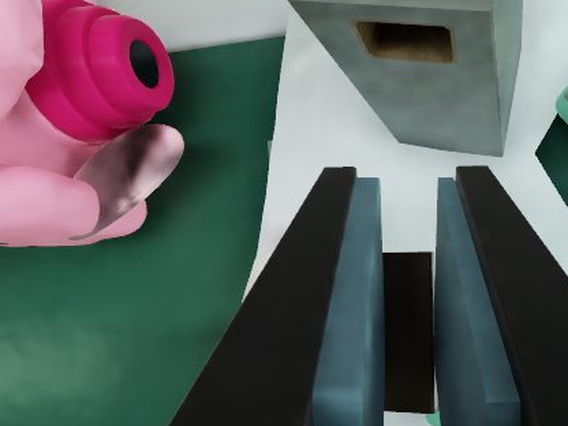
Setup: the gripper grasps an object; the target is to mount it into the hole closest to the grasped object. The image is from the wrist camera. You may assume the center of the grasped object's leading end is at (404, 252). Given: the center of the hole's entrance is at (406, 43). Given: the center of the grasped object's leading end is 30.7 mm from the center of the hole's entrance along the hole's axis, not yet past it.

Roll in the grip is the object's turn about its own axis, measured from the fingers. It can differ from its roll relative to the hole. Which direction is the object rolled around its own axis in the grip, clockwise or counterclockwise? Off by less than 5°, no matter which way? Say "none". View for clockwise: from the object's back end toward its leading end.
counterclockwise
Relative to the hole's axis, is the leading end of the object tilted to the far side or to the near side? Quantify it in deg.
1° to the near side
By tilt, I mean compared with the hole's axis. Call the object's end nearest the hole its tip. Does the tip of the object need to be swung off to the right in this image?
Yes.
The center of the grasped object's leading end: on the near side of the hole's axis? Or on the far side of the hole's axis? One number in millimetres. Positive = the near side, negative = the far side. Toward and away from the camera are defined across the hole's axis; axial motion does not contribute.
-1
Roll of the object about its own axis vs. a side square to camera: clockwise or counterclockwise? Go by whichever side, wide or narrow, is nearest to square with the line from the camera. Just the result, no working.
counterclockwise
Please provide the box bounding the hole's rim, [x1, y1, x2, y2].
[348, 20, 457, 63]
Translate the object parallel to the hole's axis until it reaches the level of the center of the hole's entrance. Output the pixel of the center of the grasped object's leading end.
(440, 51)
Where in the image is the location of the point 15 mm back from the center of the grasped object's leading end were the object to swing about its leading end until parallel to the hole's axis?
(387, 352)
